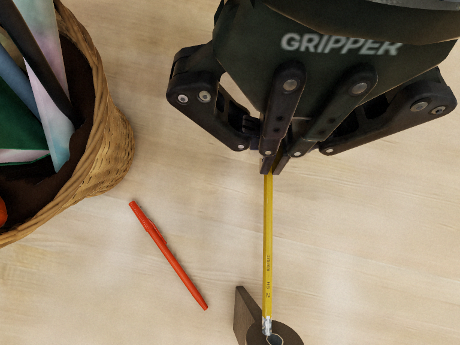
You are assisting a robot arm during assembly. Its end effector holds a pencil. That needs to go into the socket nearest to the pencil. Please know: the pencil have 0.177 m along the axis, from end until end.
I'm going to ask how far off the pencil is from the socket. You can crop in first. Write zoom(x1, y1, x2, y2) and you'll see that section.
zoom(210, 245, 310, 345)
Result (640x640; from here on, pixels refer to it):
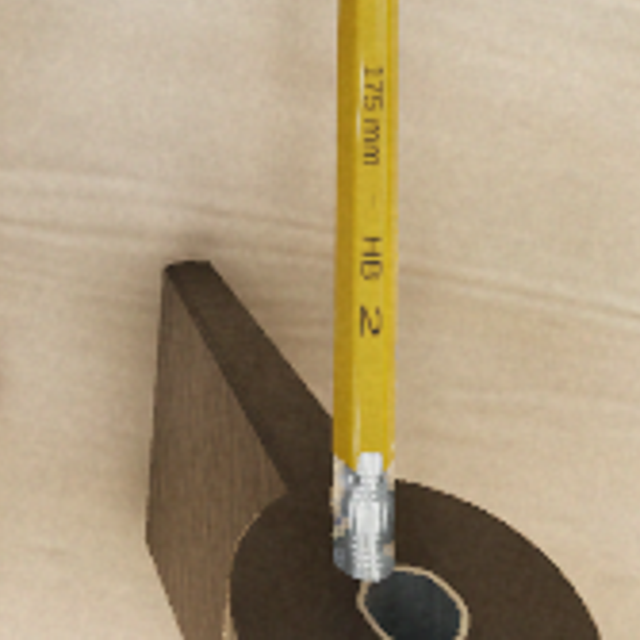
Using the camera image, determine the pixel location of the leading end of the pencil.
[363, 559]
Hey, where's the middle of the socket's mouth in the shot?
[413, 608]
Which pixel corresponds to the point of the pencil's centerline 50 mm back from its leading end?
[367, 135]
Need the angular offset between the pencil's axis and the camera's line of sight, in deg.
58°
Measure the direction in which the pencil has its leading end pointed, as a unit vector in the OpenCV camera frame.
[-0.03, 0.99, -0.13]
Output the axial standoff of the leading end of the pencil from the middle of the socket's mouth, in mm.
4.7 mm
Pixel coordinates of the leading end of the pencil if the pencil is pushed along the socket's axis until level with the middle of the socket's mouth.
[361, 598]
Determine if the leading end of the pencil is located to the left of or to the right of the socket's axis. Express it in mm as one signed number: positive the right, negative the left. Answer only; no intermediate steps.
-6.2
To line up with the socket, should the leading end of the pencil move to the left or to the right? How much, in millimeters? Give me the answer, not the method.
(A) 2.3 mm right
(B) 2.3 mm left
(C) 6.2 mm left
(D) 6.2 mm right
D
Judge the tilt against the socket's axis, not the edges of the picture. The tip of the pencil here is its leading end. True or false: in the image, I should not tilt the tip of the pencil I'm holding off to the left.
False
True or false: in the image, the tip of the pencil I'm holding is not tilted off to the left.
True
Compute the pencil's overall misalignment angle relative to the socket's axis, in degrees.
5°
